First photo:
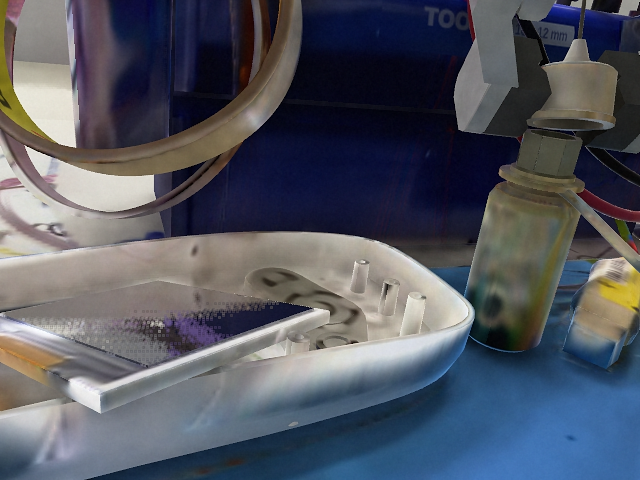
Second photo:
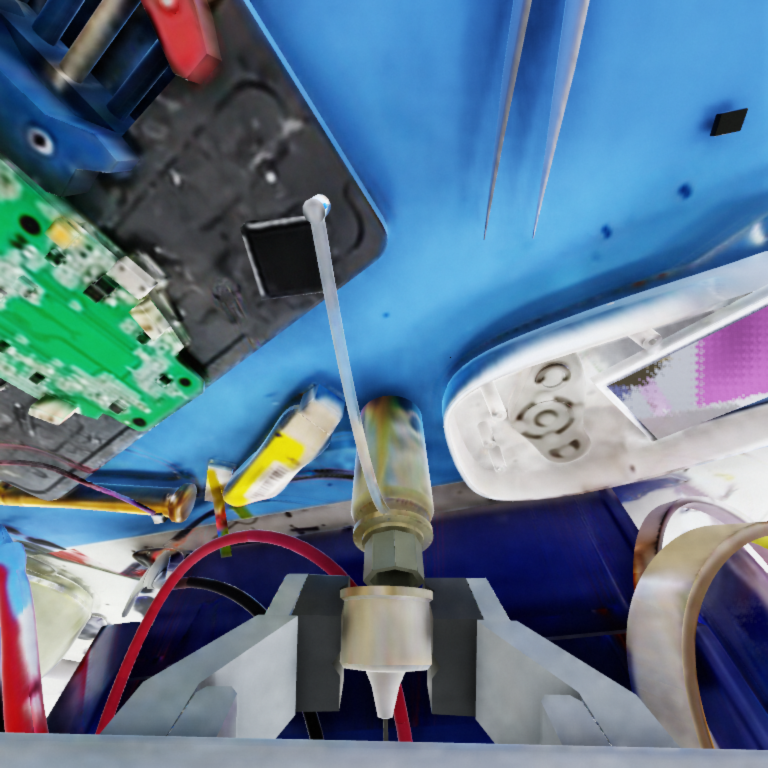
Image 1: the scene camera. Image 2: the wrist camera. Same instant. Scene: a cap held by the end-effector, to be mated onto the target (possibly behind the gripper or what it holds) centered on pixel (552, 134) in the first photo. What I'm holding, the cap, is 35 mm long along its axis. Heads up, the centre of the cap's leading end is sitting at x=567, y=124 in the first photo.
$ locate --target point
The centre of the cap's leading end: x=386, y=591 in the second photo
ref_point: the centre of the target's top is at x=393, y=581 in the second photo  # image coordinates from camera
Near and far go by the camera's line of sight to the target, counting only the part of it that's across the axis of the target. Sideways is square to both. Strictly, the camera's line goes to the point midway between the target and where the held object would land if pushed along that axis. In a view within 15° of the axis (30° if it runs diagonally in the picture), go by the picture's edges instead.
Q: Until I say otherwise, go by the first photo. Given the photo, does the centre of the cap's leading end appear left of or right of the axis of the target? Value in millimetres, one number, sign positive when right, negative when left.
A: 2.5
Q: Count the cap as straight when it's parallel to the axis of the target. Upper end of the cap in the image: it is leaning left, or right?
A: left
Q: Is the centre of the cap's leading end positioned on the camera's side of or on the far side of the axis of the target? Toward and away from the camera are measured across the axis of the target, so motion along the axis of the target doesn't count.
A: Camera's side
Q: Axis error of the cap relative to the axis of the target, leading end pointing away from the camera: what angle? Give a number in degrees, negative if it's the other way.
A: -15
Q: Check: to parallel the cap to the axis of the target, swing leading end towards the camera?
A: No
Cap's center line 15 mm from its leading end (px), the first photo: x=576, y=59
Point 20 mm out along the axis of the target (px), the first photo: x=577, y=46
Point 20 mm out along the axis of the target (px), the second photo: x=396, y=701
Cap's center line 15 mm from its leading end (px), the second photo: x=385, y=685
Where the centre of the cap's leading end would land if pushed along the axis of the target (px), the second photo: x=386, y=577
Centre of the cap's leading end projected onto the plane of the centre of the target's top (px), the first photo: x=563, y=137
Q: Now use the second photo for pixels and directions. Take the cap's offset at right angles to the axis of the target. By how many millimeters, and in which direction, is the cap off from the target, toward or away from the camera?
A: 2.0 mm toward the camera
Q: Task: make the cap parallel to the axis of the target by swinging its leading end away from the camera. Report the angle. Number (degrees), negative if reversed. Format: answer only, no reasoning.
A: 17
